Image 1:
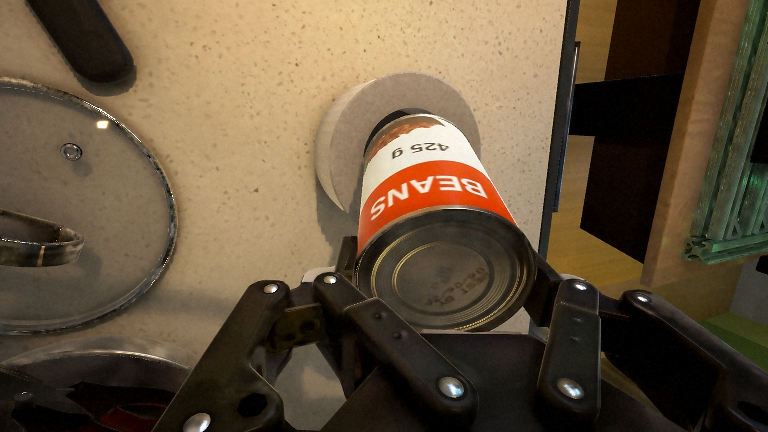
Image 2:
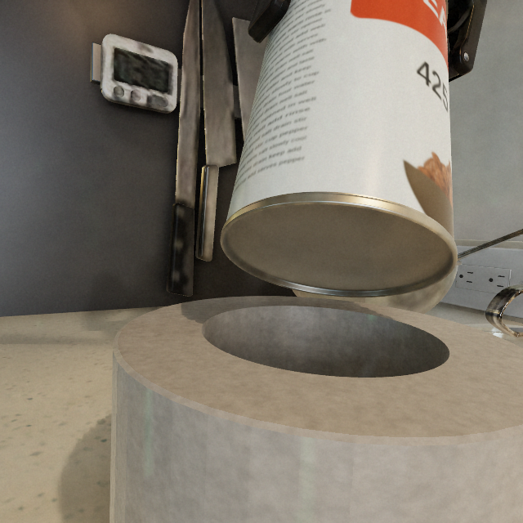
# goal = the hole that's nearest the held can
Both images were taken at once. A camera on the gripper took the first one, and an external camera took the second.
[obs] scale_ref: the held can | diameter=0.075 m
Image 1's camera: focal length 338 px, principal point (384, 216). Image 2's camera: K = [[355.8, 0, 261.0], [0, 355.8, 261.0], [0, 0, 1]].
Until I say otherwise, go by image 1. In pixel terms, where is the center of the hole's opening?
(411, 161)
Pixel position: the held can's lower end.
(418, 168)
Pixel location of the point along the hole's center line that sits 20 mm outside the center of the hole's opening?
(423, 163)
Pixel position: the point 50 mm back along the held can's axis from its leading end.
(426, 206)
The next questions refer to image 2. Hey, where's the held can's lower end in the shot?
(330, 262)
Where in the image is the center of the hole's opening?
(318, 330)
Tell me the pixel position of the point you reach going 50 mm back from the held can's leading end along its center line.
(342, 143)
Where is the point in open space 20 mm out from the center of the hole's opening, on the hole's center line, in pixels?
(322, 269)
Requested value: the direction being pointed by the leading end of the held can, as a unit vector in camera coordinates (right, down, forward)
[-0.16, 0.92, -0.36]
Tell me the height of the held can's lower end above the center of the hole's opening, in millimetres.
22 mm
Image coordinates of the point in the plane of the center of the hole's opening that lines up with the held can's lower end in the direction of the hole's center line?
(325, 326)
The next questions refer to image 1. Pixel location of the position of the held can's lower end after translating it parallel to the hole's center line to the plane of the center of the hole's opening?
(405, 164)
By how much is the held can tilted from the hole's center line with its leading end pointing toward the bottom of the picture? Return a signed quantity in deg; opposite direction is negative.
-23
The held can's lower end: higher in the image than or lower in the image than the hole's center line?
lower
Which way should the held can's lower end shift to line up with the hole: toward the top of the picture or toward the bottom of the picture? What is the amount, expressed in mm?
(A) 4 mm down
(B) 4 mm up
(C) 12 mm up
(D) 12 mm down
B
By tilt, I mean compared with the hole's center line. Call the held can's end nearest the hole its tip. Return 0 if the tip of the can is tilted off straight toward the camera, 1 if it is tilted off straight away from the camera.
1
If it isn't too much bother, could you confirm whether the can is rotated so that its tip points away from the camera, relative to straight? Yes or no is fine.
Yes
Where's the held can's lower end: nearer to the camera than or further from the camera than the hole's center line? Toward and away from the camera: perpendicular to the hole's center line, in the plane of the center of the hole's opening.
nearer
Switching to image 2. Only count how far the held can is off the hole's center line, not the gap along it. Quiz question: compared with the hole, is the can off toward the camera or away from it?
Away from it
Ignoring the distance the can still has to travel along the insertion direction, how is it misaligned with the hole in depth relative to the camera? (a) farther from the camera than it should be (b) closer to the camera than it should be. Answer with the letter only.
a
